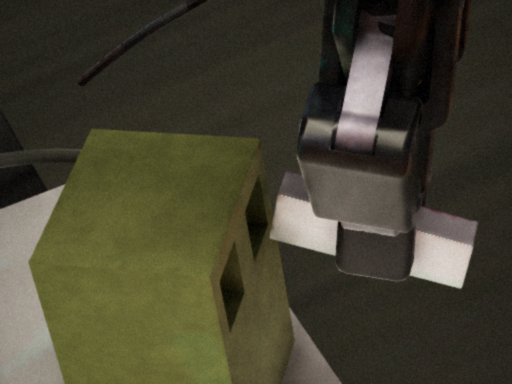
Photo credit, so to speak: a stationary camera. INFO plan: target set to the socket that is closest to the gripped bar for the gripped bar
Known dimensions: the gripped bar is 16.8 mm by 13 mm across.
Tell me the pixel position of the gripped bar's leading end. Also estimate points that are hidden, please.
(276, 204)
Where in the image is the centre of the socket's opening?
(256, 218)
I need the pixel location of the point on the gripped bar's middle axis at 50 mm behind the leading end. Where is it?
(442, 247)
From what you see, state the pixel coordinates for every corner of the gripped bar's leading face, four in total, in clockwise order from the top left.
(285, 169), (276, 214), (267, 239), (276, 194)
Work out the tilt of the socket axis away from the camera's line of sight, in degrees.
75°
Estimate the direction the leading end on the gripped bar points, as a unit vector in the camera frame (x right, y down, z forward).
[-0.96, -0.25, 0.08]
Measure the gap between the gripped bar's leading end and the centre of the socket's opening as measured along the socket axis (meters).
0.0052 m
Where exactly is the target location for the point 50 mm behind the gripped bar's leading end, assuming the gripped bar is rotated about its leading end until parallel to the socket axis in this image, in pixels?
(444, 215)
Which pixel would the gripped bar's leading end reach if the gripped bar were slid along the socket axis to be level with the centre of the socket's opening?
(259, 203)
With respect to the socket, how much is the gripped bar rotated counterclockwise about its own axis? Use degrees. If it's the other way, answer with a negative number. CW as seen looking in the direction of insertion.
-9
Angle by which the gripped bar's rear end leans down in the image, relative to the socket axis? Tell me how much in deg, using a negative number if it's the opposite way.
11
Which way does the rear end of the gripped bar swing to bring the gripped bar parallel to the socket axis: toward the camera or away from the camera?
toward
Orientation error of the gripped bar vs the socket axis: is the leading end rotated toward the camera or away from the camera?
toward
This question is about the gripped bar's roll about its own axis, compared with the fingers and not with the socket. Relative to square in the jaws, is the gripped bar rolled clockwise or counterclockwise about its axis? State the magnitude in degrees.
clockwise, 8°
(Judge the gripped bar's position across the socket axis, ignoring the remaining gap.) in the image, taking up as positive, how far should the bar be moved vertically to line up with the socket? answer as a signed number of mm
-4.4 mm
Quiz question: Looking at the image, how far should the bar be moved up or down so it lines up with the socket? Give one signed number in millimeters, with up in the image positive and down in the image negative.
-4.4 mm
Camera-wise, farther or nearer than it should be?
Farther
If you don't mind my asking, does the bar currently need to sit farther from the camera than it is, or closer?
closer
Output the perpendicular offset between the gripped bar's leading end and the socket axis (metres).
0.0050 m
